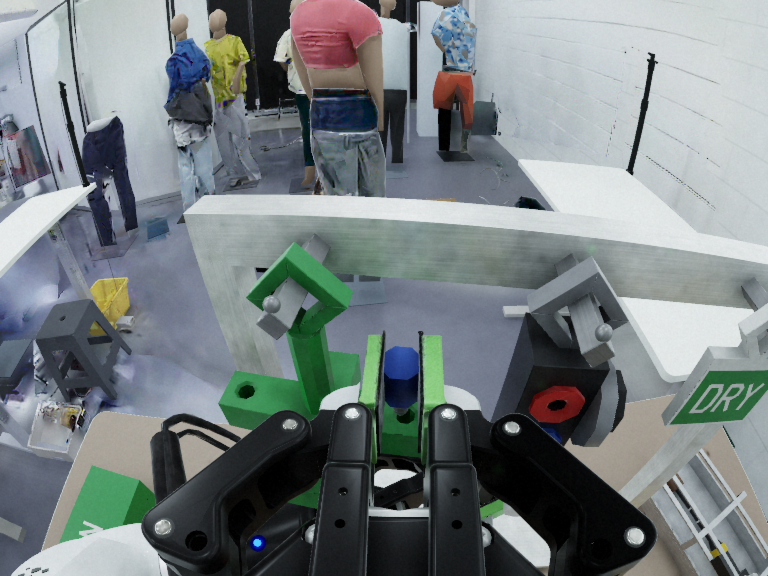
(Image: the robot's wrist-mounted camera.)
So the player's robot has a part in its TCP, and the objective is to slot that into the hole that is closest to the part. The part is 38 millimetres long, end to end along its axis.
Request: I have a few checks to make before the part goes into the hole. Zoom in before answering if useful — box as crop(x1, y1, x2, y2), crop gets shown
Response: crop(330, 350, 450, 470)
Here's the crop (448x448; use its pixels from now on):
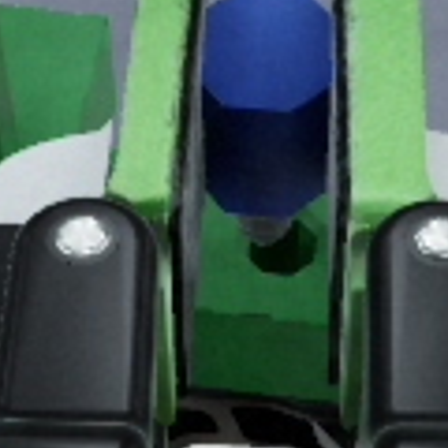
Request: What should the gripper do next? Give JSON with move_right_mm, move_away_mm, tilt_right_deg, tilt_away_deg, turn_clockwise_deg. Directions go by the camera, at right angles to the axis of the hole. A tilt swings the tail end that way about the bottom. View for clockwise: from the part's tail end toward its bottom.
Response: {"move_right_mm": 2.3, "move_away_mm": 6.7, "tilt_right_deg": 0, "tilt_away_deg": 5, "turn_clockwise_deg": 0}
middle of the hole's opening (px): (281, 239)
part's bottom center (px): (263, 232)
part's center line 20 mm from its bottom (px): (264, 143)
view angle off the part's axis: 29.8 deg
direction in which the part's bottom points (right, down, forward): [0.03, 0.74, 0.67]
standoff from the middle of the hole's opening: 11.2 mm
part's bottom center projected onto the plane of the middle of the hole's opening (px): (262, 282)
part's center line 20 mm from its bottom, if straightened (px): (266, 131)
